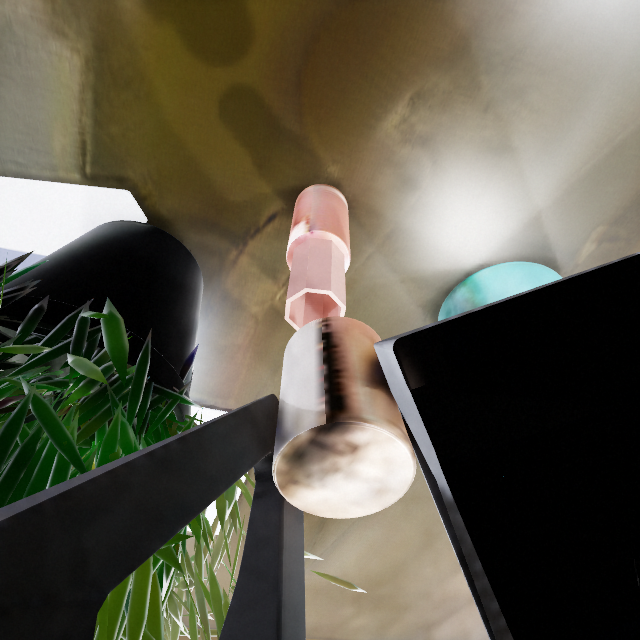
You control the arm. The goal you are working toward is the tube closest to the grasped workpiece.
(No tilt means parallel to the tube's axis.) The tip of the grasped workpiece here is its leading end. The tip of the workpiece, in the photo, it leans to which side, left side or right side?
left

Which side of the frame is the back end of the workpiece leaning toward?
Right

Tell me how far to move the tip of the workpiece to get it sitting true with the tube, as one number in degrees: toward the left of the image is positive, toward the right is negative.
-2.5°

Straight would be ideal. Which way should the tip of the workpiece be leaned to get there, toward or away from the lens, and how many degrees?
Toward the lens, 10.8°

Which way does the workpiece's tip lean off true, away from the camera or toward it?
Away

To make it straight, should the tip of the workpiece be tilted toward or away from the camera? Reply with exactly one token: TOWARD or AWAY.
TOWARD

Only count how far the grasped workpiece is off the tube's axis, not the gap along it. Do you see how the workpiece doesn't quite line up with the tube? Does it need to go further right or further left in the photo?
It needs to go further left.

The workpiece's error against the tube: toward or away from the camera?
Toward

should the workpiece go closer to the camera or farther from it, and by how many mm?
farther from the camera, 9.8 mm

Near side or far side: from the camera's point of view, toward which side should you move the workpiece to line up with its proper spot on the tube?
Far side
